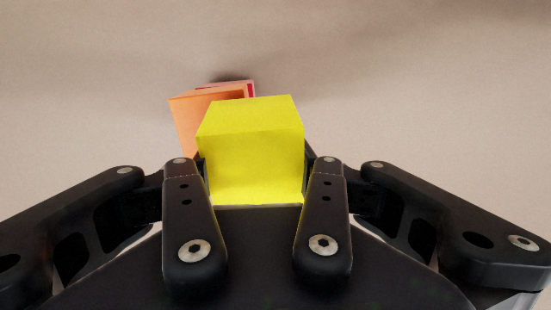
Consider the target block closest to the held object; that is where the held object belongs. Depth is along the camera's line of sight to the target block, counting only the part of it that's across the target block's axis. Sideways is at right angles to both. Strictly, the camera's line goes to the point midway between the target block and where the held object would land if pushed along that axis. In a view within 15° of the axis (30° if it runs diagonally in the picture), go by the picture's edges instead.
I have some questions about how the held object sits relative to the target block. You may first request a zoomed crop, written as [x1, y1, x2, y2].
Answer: [110, 0, 390, 280]
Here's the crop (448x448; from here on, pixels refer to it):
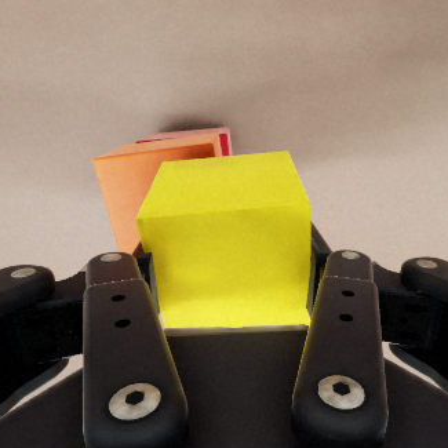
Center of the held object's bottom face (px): (232, 212)
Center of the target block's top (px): (165, 209)
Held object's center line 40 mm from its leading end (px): (232, 266)
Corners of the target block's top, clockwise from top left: (90, 158), (213, 141), (232, 254), (122, 269)
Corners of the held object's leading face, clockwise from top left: (161, 161), (288, 150), (292, 256), (184, 266)
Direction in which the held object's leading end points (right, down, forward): [-0.07, -0.52, 0.85]
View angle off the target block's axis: 18.8°
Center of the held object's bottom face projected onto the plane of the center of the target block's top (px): (232, 208)
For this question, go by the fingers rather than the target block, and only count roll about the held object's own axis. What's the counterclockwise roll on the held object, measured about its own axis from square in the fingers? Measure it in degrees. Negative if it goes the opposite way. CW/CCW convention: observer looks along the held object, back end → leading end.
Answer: 6.2
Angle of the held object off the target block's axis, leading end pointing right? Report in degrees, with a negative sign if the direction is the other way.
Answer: -4.0
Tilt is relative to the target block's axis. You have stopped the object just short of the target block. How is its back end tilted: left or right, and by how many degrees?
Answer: Right, 4.0°
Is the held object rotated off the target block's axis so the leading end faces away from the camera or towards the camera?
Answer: Towards
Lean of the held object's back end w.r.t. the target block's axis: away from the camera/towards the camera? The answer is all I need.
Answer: Away
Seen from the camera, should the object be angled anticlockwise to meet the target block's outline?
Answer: Yes
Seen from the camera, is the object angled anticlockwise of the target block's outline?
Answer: No
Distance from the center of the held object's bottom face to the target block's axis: 28.5 mm
